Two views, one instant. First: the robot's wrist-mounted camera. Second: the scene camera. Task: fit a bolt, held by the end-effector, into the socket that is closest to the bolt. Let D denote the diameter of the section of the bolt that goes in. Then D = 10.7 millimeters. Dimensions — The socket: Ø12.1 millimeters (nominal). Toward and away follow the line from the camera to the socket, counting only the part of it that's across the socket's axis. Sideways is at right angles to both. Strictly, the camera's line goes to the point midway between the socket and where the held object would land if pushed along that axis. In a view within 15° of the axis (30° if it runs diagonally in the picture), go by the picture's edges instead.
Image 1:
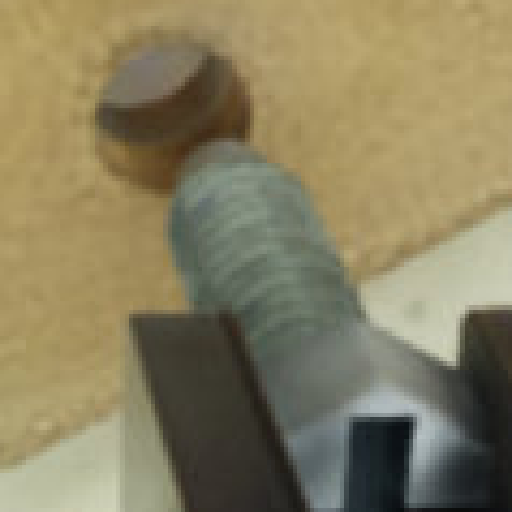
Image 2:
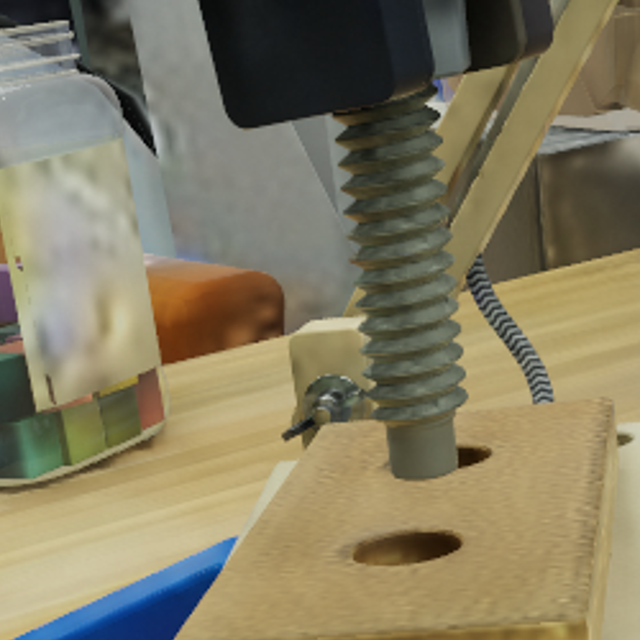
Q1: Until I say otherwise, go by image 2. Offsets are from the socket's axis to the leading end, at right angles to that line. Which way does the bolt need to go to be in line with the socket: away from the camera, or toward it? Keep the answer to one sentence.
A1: It needs to go toward the camera.
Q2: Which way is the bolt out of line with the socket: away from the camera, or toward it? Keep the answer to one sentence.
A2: It is out of line away from the camera.
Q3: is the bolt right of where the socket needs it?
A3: yes
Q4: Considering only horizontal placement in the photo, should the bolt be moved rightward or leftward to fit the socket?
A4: It should be moved leftward.
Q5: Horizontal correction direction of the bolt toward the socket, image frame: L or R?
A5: L
